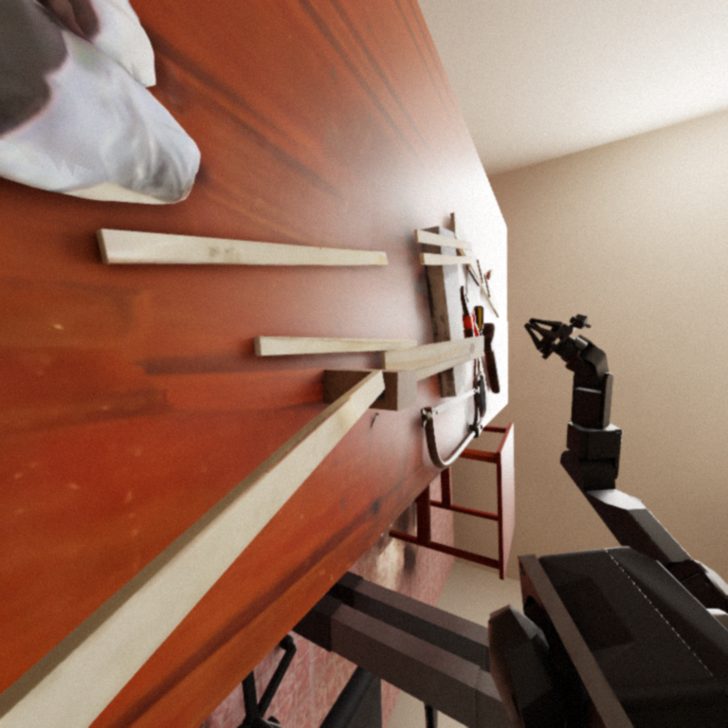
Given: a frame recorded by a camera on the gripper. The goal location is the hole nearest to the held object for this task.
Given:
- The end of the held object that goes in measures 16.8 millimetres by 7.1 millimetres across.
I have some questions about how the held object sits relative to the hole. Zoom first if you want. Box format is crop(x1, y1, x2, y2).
crop(310, 320, 410, 420)
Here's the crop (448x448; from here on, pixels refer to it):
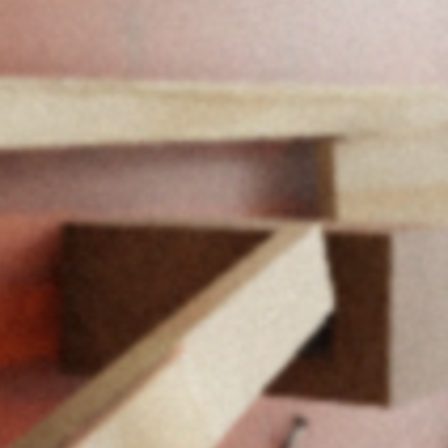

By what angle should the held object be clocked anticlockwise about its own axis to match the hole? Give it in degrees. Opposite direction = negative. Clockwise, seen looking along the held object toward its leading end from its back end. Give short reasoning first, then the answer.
Across its leading end, its midline runs from (304, 220) to (319, 308)
Matched to the hole, that would run from (307, 220) to (316, 308)
So it's rolled about 4° anticlockwise
Answer: -4

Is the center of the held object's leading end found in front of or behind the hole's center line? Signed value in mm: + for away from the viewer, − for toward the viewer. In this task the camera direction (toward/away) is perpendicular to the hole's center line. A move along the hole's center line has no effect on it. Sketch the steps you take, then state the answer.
Leading end at (312, 264), hole at (313, 312)
Gap along the axis ≈ 15.0 mm
Pushed straight in, it lands at (349, 260)
Its miss has a component of 43.8 px toward the viewer
Scale that way ≈ 4.71 px/mm
Offset = 43.8 / 4.71 = 9.3 mm
Answer: -9.3

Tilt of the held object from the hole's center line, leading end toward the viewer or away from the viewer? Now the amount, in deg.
Away, 6°

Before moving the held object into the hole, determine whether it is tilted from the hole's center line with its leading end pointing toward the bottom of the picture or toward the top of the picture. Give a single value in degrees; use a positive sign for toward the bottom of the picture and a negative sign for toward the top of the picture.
-16

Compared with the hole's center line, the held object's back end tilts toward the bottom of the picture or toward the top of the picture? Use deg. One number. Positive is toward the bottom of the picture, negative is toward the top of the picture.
16
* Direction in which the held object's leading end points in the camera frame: [0.37, -0.28, 0.89]
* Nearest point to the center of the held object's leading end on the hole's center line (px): (274, 319)
